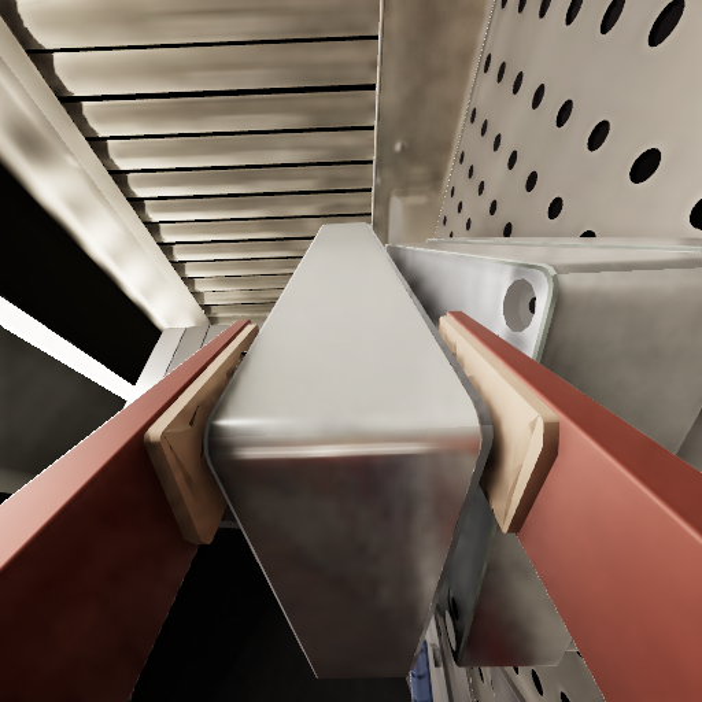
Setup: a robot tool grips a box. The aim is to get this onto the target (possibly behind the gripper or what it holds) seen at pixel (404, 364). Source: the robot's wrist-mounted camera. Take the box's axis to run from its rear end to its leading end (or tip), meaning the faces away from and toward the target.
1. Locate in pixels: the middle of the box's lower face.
[382, 369]

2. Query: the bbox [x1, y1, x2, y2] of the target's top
[382, 243, 560, 673]

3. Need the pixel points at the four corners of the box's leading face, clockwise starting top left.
[368, 223], [499, 425], [412, 672], [369, 362]

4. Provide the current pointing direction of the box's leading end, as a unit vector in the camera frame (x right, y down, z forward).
[1.00, -0.05, -0.01]

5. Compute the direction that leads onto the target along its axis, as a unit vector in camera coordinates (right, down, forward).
[1.00, -0.04, 0.00]

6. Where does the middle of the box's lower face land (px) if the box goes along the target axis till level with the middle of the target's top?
[407, 368]

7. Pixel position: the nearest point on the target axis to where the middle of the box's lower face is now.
[381, 365]

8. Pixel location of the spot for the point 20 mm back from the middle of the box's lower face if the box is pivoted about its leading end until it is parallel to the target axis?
[353, 370]

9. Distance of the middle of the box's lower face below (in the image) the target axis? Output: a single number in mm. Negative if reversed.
+2.6

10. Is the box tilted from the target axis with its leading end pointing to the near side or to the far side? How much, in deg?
0 degrees

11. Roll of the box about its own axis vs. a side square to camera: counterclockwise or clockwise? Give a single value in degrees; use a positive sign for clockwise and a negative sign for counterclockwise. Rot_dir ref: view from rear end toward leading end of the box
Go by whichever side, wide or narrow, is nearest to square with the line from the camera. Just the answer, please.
+36

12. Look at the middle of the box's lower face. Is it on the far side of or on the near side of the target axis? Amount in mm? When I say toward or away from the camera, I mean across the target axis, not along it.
Unclear from this view: probably between 23.0 mm to the near side and 2.0 mm to the near side. I'd look again from closer, or from another side.

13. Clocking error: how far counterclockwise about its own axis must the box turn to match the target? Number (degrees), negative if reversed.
+9

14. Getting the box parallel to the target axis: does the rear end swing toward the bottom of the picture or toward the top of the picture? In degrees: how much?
1 degree up

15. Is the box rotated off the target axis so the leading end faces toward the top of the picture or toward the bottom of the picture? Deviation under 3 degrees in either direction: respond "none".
none
